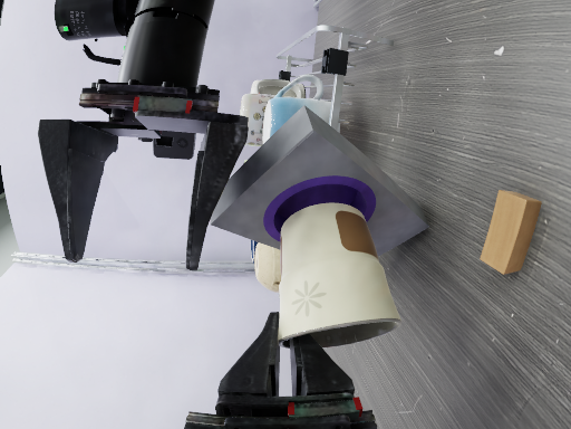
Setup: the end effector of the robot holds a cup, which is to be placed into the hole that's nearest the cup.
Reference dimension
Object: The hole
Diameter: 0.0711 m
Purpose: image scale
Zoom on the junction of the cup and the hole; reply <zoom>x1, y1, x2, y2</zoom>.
<zoom>200, 160, 450, 410</zoom>
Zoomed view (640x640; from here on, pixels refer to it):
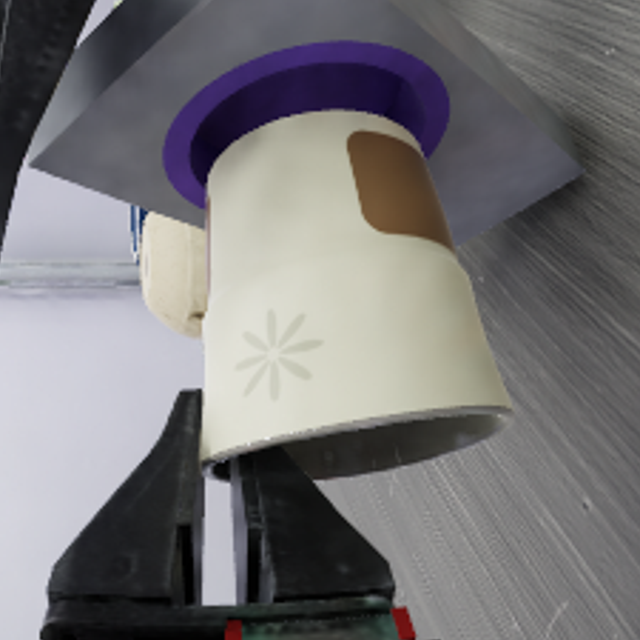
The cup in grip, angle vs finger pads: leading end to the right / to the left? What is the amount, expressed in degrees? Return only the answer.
2° left
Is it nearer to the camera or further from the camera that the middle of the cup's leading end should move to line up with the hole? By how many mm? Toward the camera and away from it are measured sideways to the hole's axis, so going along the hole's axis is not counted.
6 mm nearer
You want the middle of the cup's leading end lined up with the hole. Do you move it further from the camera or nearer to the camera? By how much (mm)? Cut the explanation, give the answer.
6 mm nearer
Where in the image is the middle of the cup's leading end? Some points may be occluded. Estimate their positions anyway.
(316, 173)
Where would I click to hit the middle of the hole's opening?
(309, 145)
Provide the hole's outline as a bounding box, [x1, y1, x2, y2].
[189, 62, 425, 210]
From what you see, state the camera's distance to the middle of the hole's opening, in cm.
21.2 cm
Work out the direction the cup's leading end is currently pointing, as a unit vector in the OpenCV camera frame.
[-0.06, -0.80, 0.60]
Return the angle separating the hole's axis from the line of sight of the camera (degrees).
55
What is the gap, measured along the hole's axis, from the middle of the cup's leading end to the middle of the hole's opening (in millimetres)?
6
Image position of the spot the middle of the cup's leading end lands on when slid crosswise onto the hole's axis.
(314, 162)
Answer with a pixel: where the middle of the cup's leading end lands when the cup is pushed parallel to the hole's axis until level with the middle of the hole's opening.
(312, 157)
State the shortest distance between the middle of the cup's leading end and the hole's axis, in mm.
6
